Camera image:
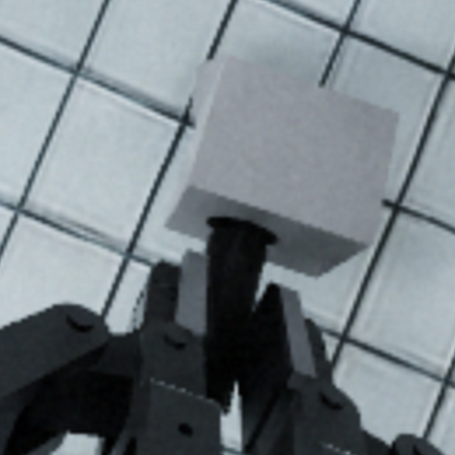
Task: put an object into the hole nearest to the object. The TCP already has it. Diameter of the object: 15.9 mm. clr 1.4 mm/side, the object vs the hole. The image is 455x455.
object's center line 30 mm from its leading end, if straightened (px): [206, 361]
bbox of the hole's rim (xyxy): [206, 216, 278, 245]

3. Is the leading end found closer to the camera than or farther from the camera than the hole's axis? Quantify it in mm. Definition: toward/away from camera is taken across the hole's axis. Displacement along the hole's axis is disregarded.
Hard to tell from this view: probably between 2.0 mm farther and 15.0 mm farther. I'd look again from closer, or from another side.
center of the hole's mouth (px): [242, 231]

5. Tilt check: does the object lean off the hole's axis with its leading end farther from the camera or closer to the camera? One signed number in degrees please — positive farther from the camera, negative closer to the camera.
12.1

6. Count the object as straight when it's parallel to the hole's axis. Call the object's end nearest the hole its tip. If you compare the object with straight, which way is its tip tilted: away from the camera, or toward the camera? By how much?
Away from the camera, 12.1 degrees
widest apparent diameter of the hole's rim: 75 px
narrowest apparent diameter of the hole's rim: 21 px
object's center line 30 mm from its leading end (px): [208, 355]

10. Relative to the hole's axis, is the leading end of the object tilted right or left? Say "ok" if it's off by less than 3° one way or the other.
ok
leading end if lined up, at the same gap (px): [240, 238]
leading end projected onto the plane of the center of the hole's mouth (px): [239, 237]
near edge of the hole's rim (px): [245, 220]
